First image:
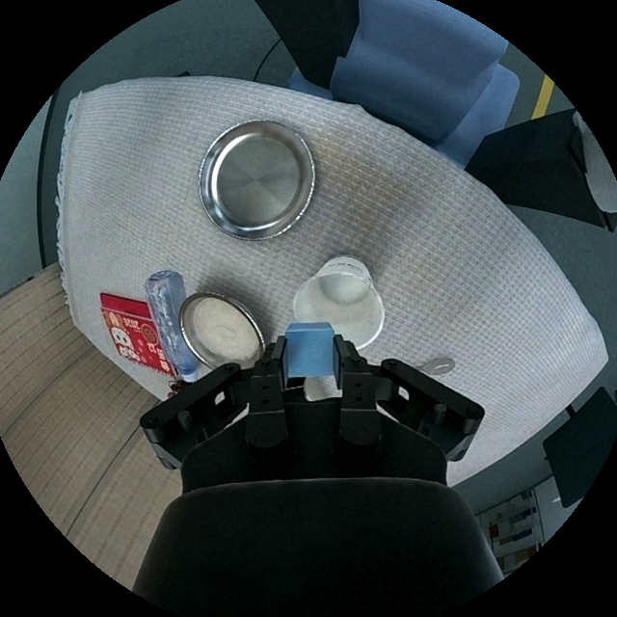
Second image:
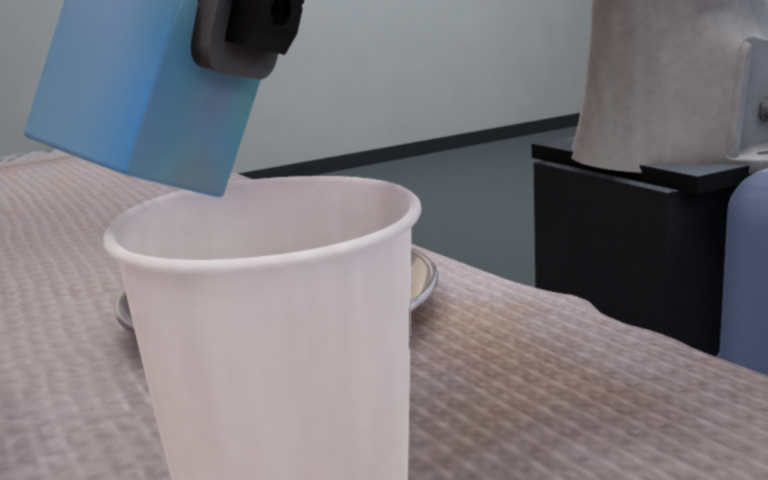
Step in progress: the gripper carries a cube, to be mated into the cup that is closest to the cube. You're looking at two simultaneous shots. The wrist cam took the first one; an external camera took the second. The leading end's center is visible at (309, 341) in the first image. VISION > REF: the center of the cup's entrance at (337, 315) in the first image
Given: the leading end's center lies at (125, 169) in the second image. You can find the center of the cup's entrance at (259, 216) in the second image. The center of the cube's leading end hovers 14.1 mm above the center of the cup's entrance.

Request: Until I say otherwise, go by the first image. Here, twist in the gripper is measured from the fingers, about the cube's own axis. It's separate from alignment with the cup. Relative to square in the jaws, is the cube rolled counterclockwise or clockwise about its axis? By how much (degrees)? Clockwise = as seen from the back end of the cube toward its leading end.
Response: counterclockwise, 1 deg
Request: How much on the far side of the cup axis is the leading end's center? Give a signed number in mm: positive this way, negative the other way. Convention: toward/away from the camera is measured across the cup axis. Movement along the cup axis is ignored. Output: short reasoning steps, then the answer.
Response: The first image: leading end at (309, 341), cup at (337, 315)
The second image: leading end at (125, 169), cup at (259, 216)
Let g be the gap along the axis, d the offset away from the first image's camera, and s the offset to the right in the first image
s ≈ -16.3 mm
In the first image it looks 25.5 mm out along the axis: 0.49 g + 0.87 d + 0.08 s = 25.5
In the second image it looks 13.6 mm out along the axis: 0.97 g - 0.14 d - 0.2 s = 13.6
Solving: g = 14.0 mm, d = 22.9 mm
Final answer: 22.9
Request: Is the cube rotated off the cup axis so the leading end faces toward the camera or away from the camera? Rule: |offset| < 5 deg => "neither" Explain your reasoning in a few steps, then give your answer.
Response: Leading end at (309, 341)
30 mm back along its center line: (310, 351)
If it were straight, that would be at (301, 365)
The difference has a component of 13.5 px toward the camera
At about 1.05 px/mm, that's 13.5 / 1.05 = 12.9 mm
Its back end leans asin(12.9 / 30) = 25° that way, so its leading end points away from the camera
Final answer: away
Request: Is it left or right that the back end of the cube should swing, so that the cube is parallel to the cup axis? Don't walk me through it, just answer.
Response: left
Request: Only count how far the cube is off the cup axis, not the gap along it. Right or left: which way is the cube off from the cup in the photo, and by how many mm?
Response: Left, 16.3 mm
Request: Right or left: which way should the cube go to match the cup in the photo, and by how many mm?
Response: Right, 16.3 mm
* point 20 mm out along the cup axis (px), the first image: (335, 328)
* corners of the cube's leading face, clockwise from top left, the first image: (289, 323), (329, 321), (330, 359), (291, 361)
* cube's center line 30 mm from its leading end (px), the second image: (166, 39)
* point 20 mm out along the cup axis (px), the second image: (249, 130)
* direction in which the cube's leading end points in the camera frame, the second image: [-0.32, 0.95, 0.05]
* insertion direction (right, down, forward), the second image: [0.07, 0.96, 0.29]
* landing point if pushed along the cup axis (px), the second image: (135, 229)
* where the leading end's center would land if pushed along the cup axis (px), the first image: (313, 332)
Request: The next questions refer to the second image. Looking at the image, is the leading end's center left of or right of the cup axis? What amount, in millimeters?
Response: left, 27.9 mm
